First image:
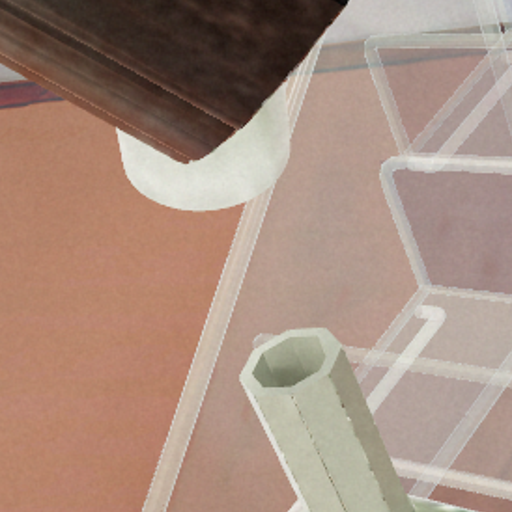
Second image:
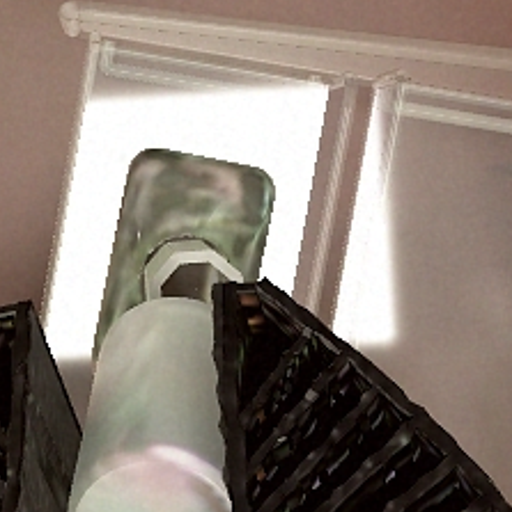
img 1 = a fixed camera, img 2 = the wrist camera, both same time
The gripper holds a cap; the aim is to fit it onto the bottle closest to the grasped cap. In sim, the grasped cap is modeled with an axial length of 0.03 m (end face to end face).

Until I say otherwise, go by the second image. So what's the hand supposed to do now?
Swing the cap's tail end 6° to the right and 21° toward the top of the picture, pivoting on its leading end. Move the cap 3.8 mm to the right and 4.7 mm toward the top of the picture. Then push it straight on.
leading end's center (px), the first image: (206, 150)
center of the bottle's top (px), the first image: (290, 361)
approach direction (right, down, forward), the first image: [0.33, 0.72, 0.60]
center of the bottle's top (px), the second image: (197, 297)
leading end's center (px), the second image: (176, 367)
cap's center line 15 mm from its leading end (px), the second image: (167, 443)
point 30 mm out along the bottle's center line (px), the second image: (213, 321)
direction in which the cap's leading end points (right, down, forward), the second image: [0.10, -0.39, 0.91]
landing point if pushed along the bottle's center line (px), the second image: (165, 335)
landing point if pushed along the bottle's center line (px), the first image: (312, 385)

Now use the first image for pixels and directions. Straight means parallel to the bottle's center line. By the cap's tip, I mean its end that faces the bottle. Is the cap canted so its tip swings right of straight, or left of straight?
Left
